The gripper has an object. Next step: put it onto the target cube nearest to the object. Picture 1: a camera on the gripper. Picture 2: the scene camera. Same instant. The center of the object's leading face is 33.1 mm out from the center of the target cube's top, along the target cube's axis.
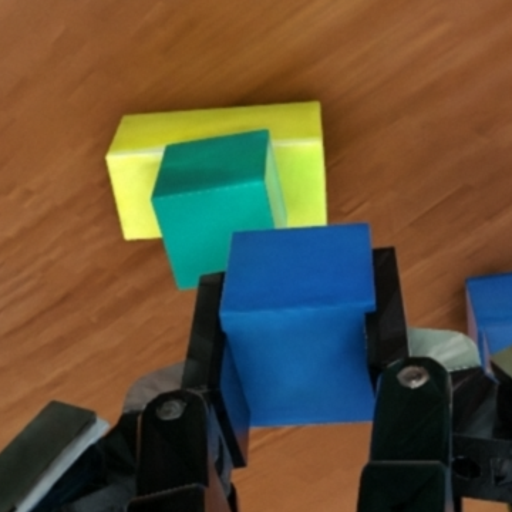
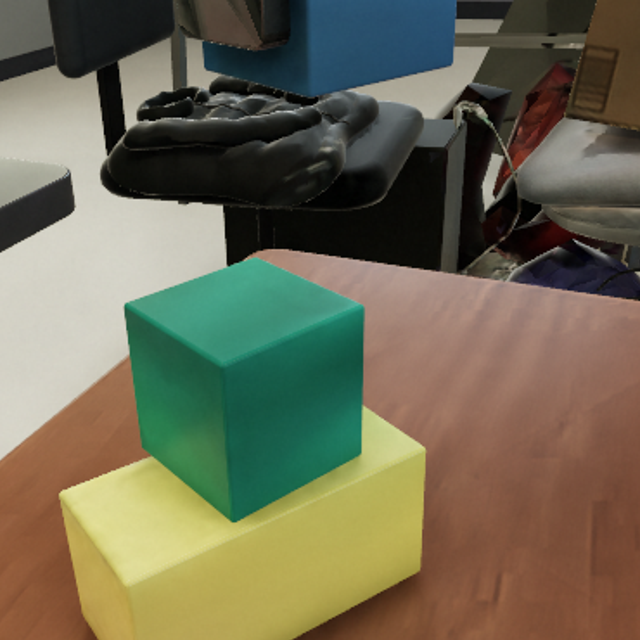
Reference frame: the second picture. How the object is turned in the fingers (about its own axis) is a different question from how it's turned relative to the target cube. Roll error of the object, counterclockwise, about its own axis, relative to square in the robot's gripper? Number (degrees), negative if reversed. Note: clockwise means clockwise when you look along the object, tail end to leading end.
-6

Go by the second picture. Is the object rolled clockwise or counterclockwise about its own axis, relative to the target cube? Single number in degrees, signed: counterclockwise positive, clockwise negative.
-5

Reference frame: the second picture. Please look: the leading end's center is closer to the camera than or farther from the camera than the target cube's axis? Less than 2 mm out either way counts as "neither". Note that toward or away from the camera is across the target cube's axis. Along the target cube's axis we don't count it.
farther

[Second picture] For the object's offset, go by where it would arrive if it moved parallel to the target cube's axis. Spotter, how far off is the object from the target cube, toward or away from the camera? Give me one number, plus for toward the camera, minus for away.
-19 mm

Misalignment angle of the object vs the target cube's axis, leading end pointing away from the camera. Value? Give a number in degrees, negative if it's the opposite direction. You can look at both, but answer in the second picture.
0
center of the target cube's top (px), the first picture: (219, 238)
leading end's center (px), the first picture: (306, 283)
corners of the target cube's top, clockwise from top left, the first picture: (148, 198), (264, 180), (286, 276), (177, 291)
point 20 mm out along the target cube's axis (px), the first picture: (212, 283)
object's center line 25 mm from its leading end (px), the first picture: (304, 357)
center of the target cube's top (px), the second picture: (241, 303)
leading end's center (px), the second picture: (324, 68)
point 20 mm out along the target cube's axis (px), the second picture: (234, 186)
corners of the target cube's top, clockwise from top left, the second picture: (120, 302), (256, 254), (367, 304), (221, 366)
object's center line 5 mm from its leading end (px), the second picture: (324, 37)
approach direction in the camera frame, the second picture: [0.06, 0.88, 0.48]
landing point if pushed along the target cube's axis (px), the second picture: (325, 255)
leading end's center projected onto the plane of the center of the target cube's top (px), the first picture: (306, 207)

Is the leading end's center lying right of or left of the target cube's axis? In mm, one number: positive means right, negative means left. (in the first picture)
+21

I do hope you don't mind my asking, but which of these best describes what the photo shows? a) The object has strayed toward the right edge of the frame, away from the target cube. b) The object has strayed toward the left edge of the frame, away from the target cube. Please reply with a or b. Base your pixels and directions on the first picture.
a
